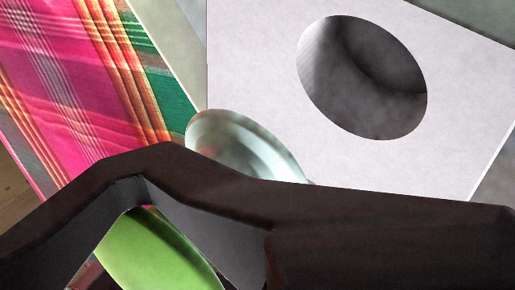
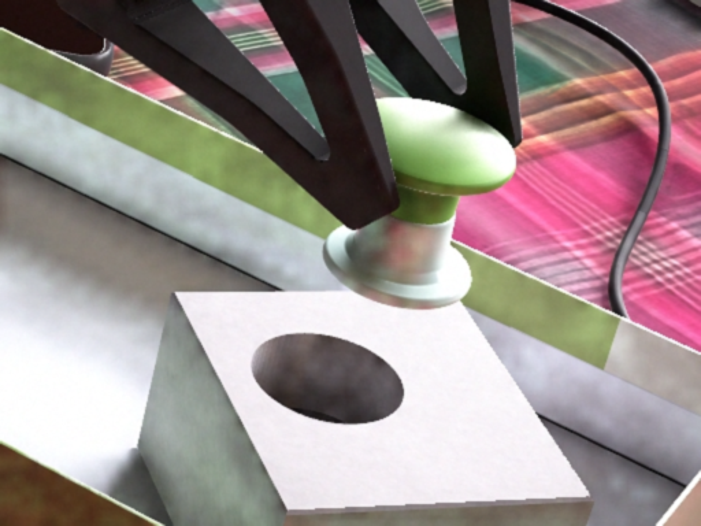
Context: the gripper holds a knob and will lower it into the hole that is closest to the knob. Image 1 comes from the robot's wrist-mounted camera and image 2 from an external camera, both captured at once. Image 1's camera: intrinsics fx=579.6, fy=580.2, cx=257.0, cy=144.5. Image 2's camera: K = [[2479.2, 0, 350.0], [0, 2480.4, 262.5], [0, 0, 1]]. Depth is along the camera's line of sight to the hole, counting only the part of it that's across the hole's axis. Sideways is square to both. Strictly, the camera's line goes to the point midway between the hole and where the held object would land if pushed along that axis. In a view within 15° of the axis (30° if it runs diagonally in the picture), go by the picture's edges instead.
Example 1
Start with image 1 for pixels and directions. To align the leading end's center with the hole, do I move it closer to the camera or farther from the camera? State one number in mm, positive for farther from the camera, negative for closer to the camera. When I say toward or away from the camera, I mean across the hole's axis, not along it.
-7
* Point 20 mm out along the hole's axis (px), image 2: [348, 298]
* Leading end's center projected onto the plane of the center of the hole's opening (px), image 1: [327, 83]
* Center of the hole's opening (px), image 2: [327, 377]
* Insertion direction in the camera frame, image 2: [-0.22, 0.84, 0.50]
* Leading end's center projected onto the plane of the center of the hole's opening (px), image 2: [360, 396]
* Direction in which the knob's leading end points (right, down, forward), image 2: [-0.21, 0.84, 0.50]
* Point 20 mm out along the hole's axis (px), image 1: [310, 134]
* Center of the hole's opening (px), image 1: [357, 81]
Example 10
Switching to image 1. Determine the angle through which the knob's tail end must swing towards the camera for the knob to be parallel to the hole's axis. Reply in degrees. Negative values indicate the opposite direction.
0
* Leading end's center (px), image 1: [248, 168]
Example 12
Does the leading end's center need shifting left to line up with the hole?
No
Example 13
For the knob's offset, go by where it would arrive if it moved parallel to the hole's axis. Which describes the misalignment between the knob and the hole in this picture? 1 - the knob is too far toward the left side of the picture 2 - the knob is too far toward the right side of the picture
1
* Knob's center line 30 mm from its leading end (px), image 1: [150, 273]
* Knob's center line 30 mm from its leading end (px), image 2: [429, 142]
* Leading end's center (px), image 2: [395, 269]
